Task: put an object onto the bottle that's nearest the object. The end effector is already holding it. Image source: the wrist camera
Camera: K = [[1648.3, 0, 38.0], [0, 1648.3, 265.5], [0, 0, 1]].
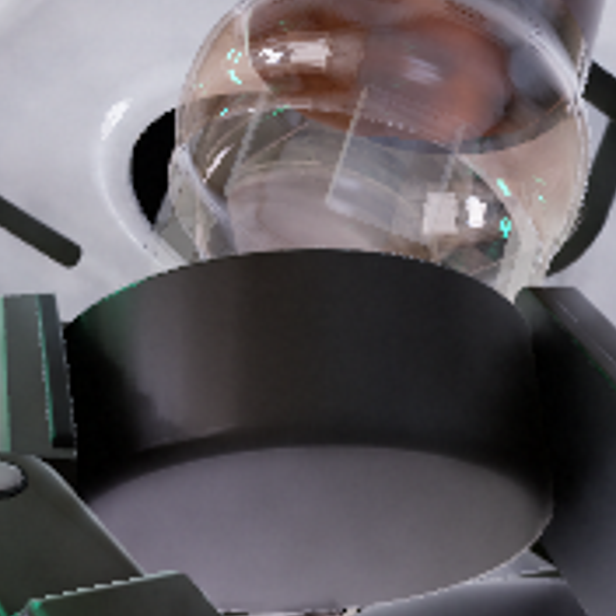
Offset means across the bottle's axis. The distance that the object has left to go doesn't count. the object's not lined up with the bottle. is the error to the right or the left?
to the left
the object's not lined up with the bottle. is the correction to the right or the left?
to the right
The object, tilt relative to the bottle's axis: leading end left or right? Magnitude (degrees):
Left, 20.3°
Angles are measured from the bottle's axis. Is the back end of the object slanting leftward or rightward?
It slants rightward.
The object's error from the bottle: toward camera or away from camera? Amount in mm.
Toward camera, 9.1 mm.
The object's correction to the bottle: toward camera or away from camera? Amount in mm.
Away from camera, 9.1 mm.
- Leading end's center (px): (284, 367)
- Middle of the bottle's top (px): (322, 310)
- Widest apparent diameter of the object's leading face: 487 px
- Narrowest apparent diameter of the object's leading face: 213 px
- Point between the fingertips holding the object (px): (276, 365)
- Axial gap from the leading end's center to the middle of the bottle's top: 13.2 mm
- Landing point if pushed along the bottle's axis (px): (318, 265)
